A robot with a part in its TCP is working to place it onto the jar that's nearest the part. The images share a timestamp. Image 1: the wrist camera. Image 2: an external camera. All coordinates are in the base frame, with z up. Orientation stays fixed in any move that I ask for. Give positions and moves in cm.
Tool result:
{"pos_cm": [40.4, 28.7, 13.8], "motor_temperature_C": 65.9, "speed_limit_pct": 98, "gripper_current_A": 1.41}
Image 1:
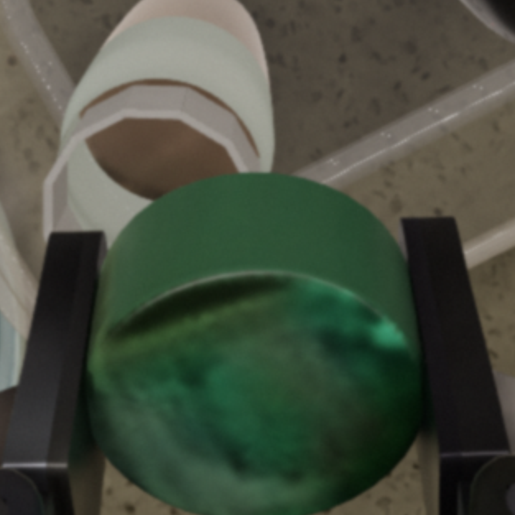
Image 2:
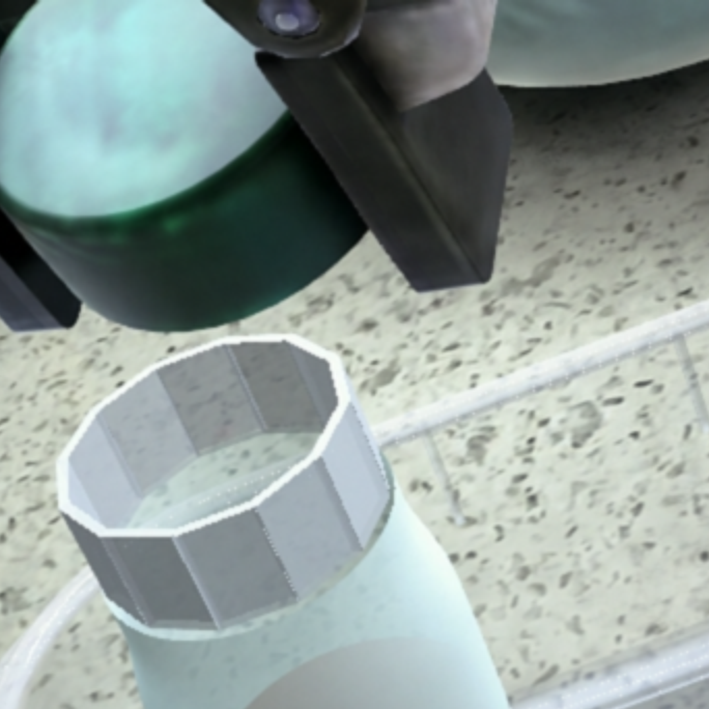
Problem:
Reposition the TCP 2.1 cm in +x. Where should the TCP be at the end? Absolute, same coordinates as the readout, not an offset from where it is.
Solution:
[42.5, 28.7, 13.8]
